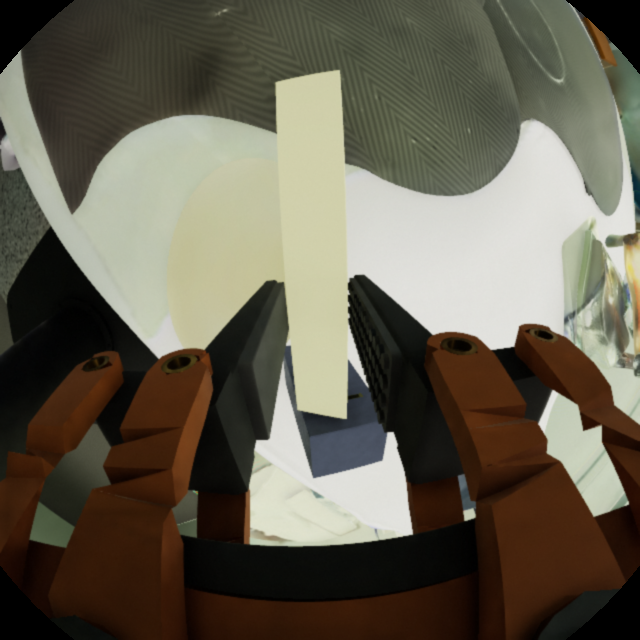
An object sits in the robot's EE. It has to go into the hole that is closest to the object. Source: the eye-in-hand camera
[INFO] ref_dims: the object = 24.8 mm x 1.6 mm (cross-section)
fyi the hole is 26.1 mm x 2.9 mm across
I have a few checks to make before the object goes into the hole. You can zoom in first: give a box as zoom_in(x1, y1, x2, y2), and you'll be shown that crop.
zoom_in(200, 250, 490, 540)
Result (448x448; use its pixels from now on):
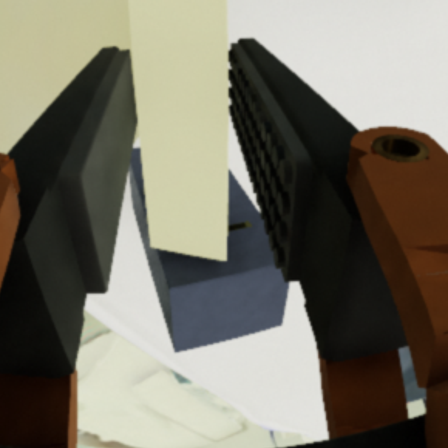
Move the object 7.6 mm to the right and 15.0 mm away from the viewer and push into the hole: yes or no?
No. Roll the object 33° anticlockwise, as seen from its rear end. Then make that move, and slide it straight in.
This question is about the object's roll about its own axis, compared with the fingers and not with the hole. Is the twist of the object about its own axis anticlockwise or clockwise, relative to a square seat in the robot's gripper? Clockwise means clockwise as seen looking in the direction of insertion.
clockwise
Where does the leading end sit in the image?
(188, 253)
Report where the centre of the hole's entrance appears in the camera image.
(210, 232)
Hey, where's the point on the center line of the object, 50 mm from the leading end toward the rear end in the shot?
(181, 106)
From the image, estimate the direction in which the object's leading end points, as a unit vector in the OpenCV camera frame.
[0.04, 0.92, 0.38]
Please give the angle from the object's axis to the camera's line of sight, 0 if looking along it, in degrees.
48°
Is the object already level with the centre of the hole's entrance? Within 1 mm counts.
no
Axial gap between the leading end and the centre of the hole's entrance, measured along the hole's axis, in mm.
3.5 mm
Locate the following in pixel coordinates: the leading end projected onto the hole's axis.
(210, 224)
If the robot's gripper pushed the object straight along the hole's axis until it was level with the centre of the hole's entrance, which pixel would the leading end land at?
(188, 261)
